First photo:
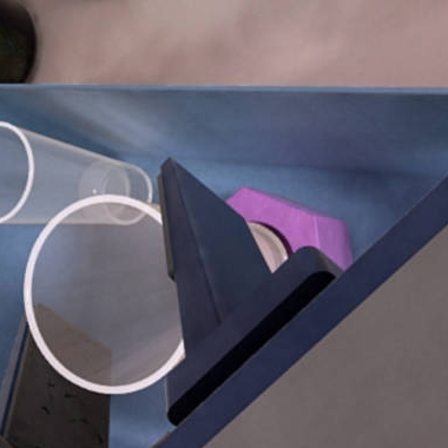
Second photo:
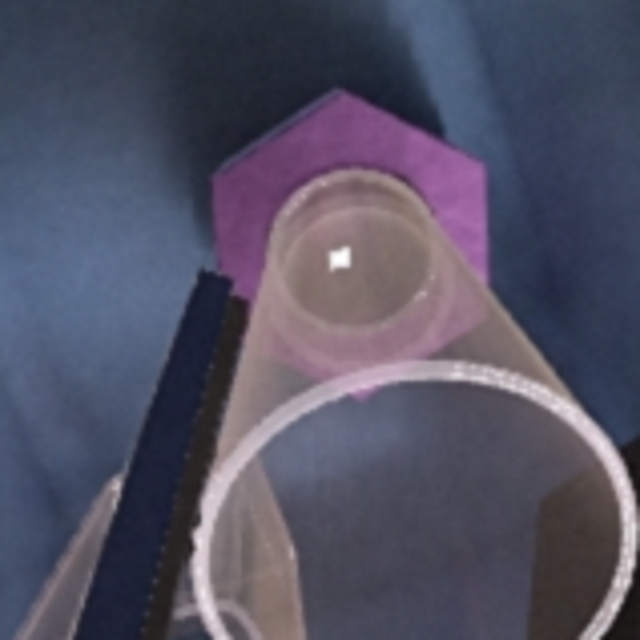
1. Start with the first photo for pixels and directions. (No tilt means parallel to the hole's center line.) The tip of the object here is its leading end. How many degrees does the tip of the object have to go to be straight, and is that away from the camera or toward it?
6.6°, toward the camera
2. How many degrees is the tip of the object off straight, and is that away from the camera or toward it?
6.6°, away from the camera
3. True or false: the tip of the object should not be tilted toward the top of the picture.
True
